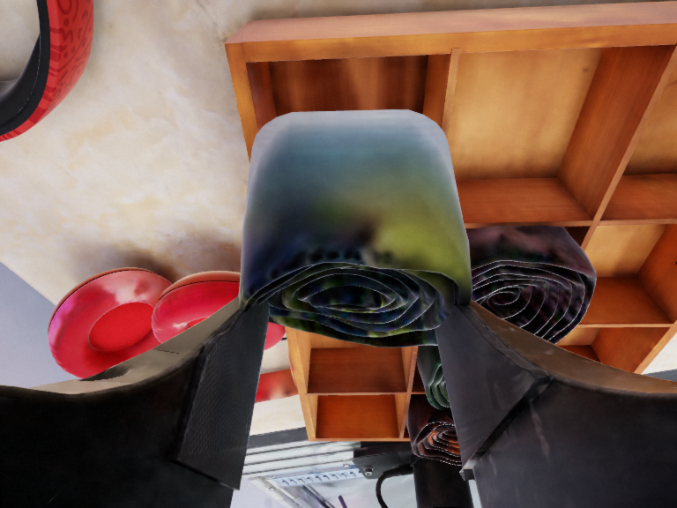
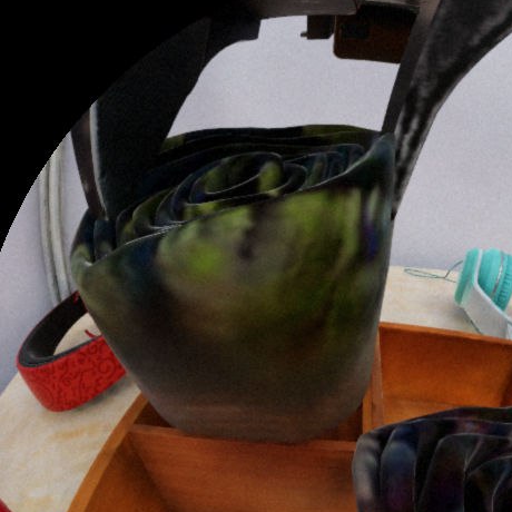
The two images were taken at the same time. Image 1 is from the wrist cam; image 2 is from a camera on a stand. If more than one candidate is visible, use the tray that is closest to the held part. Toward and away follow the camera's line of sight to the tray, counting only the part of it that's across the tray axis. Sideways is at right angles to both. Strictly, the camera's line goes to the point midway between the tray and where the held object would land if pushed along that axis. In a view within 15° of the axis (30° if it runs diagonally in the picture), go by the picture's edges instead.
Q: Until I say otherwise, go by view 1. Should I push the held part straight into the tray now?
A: No. Swing the held part's back end 20.8 degrees toward the camera, pivoting on its leading end. Move the held part 6 mm toward the camera. Then push it straight in.
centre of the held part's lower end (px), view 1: [349, 181]
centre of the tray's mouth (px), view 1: [349, 154]
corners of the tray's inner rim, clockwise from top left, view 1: [244, 61], [452, 52], [428, 224], [276, 228]
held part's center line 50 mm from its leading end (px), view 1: [349, 285]
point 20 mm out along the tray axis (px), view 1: [350, 176]
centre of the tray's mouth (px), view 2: [269, 361]
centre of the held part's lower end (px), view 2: [261, 334]
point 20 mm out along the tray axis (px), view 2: [266, 312]
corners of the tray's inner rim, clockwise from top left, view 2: [218, 317], [372, 325], [374, 443], [131, 424]
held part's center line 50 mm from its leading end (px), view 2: [238, 198]
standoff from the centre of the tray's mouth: 14 mm
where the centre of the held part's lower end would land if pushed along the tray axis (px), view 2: [264, 369]
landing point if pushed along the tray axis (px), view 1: [349, 166]

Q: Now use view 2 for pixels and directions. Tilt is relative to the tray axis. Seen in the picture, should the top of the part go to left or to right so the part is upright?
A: right

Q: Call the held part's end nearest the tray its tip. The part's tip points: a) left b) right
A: b

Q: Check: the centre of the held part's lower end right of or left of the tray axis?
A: left

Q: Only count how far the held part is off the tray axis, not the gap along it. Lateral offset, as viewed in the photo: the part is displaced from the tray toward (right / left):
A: Left

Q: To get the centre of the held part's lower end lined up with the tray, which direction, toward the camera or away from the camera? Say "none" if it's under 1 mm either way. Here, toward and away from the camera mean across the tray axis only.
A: away
